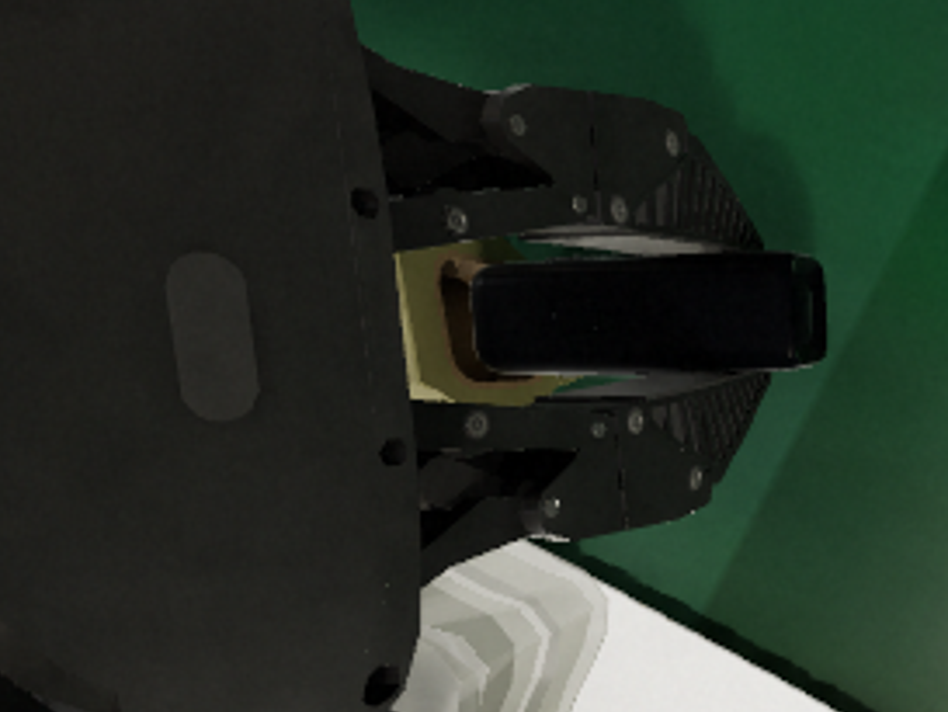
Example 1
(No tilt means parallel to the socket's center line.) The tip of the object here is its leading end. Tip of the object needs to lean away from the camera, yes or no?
No

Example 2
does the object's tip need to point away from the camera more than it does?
no

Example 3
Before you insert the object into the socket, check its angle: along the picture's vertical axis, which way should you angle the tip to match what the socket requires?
Down

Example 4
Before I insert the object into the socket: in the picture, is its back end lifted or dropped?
Dropped

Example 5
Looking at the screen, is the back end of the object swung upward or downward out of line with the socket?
downward
